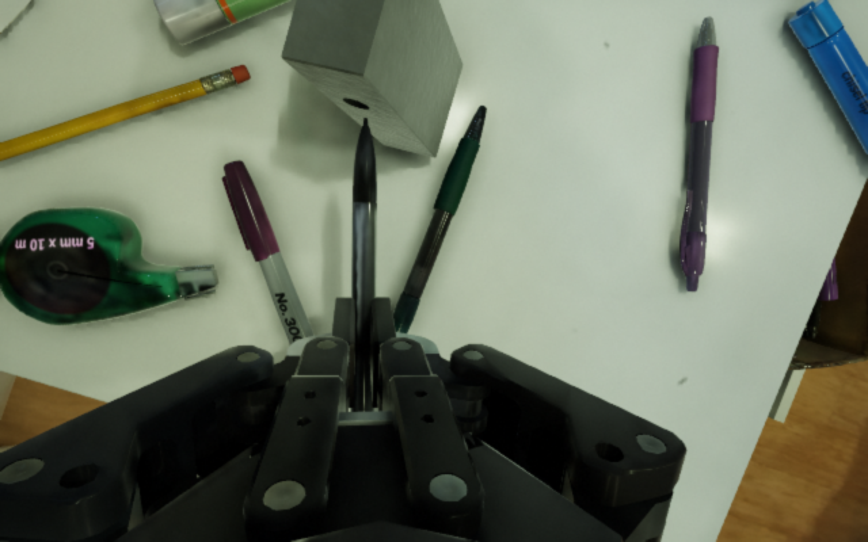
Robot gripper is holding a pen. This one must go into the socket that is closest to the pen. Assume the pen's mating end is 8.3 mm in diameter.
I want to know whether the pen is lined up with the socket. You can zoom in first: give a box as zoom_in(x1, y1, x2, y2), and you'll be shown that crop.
zoom_in(280, 50, 430, 200)
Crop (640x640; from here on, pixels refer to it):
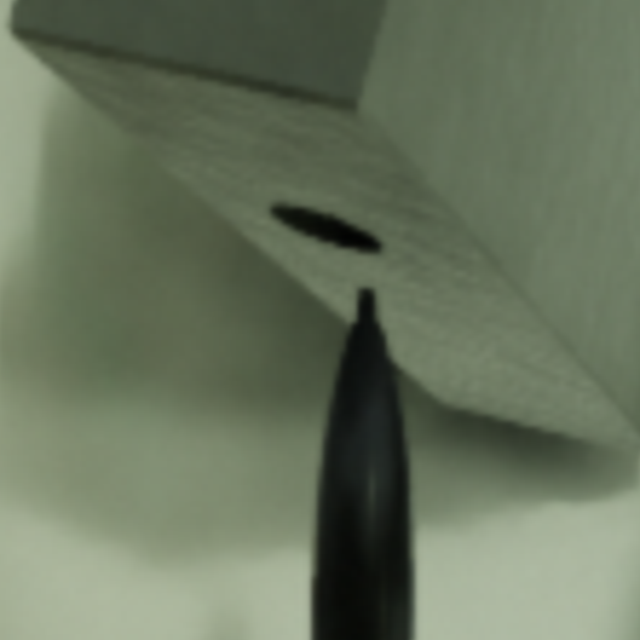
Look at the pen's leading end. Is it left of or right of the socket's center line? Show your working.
Leading end at (367,290), socket at (326,229)
Gap along the axis ≈ 5.7 mm
Pushed straight in, it lands at (386,220)
Its miss has a component of 56.2 px right
Scale that way ≈ 12.6 px/mm
Offset = 56.2 / 12.6 = 4.5 mm
So: right
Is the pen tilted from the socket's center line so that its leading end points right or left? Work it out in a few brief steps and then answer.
Leading end at (367,290)
20 mm back along its center line: (363,544)
If it were straight, that would be at (298,532)
The difference has a component of 66.2 px right
At about 12.68 px/mm, that's 66.2 / 12.68 = 5.2 mm
Its back end leans asin(5.2 / 20) = 15° that way, so its leading end points left
So: left
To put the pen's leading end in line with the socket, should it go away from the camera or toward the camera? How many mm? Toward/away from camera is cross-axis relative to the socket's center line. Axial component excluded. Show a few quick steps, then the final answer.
Leading end at (367,290), socket at (326,229)
Gap along the axis ≈ 5.7 mm
Pushed straight in, it lands at (386,220)
Its miss has a component of 27.9 px toward the camera
Scale that way ≈ 2.93 px/mm
Offset = 27.9 / 2.93 = 9.5 mm
So: away, 9.5 mm
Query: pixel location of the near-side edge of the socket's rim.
(329,215)
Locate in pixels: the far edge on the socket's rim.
(323,242)
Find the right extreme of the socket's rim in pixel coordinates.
(382,249)
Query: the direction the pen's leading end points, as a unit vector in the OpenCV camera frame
[0.03, -0.99, -0.10]
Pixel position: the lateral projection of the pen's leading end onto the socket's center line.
(307,294)
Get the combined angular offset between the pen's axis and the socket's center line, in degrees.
15 deg
